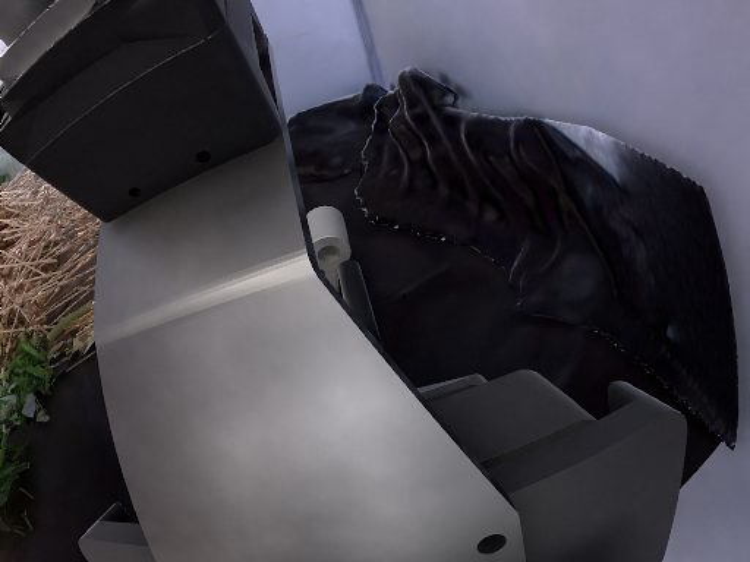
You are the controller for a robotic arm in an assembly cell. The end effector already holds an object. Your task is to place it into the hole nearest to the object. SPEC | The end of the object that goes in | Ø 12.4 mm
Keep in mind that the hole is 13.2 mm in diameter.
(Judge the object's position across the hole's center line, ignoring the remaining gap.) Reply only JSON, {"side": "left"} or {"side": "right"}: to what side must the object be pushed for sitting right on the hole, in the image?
{"side": "left"}

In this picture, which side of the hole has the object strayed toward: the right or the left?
It has strayed toward the right.

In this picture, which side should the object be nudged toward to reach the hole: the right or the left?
It should be nudged toward the left.
